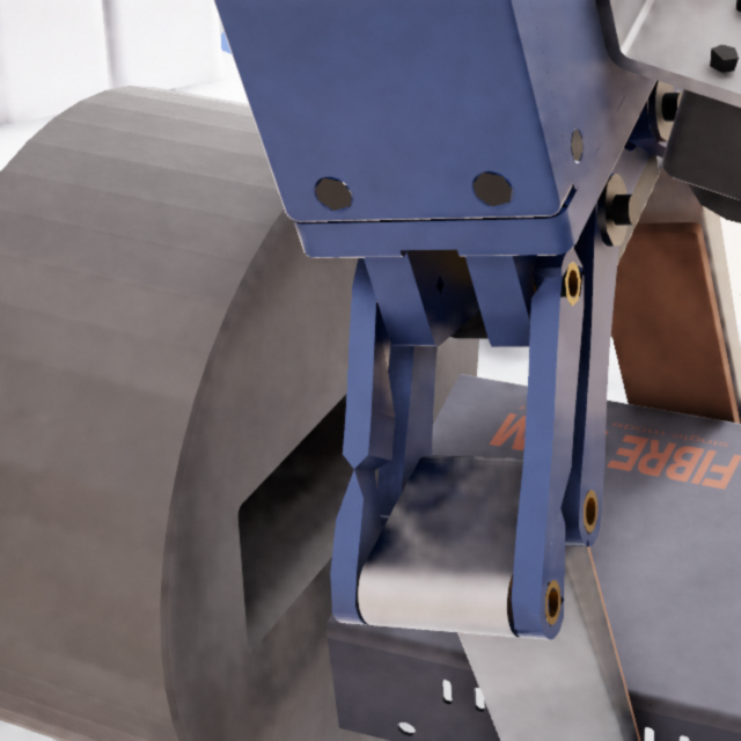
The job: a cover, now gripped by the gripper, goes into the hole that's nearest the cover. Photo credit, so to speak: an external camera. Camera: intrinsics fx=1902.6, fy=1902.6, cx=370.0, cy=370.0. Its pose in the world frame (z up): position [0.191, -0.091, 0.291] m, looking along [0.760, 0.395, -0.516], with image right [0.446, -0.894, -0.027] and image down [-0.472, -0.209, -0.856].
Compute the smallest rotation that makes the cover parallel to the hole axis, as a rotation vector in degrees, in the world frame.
[0, 0, -5]

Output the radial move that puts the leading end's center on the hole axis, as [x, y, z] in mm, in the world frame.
[-3.2, 0.0, 15.3]

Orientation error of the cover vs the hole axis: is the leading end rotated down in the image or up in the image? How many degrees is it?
3° down

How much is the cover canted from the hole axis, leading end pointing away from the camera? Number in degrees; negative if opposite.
-4

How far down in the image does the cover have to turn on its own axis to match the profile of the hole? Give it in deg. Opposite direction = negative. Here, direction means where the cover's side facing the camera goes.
-8

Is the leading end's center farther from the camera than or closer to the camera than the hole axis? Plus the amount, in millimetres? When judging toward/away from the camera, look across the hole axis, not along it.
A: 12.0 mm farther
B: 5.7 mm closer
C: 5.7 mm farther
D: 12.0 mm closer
A

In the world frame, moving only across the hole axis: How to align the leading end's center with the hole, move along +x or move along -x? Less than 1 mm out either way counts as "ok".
-x

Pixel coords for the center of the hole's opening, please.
[345, 469]

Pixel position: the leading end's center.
[403, 540]

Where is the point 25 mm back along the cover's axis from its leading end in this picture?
[531, 568]

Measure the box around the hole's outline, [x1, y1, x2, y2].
[237, 303, 433, 655]

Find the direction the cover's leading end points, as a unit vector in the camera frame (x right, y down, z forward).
[-0.93, -0.17, 0.33]

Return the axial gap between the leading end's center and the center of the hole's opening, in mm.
9.9

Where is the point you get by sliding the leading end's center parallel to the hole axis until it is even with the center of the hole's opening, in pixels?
[356, 528]
